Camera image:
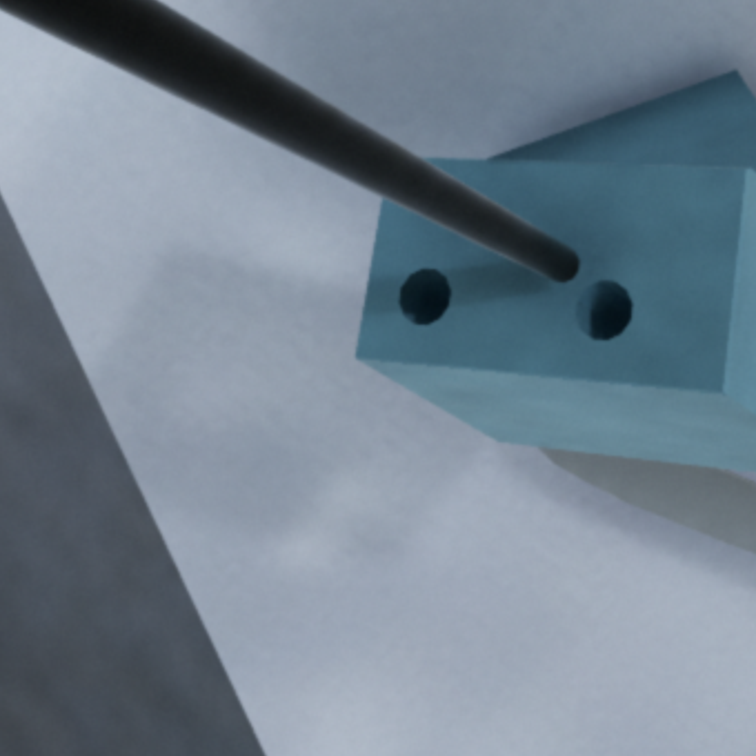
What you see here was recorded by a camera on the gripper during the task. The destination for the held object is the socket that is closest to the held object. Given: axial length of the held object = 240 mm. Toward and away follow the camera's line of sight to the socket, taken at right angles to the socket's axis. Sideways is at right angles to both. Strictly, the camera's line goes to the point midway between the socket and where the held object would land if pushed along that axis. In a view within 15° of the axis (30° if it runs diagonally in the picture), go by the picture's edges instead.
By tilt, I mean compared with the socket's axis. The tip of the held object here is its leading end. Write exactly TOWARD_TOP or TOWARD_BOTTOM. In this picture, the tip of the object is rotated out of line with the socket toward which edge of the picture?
TOWARD_TOP
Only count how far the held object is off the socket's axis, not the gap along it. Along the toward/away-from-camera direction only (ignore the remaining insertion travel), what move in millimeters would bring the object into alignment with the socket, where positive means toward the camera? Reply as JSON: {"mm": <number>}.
{"mm": 6}
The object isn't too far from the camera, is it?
Yes, it is.
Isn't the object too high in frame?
Yes
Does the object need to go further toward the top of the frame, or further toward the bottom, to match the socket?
Further toward the bottom
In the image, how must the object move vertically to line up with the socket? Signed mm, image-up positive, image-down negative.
-2 mm
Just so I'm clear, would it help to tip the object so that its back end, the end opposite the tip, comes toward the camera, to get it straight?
No
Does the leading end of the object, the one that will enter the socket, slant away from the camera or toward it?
away
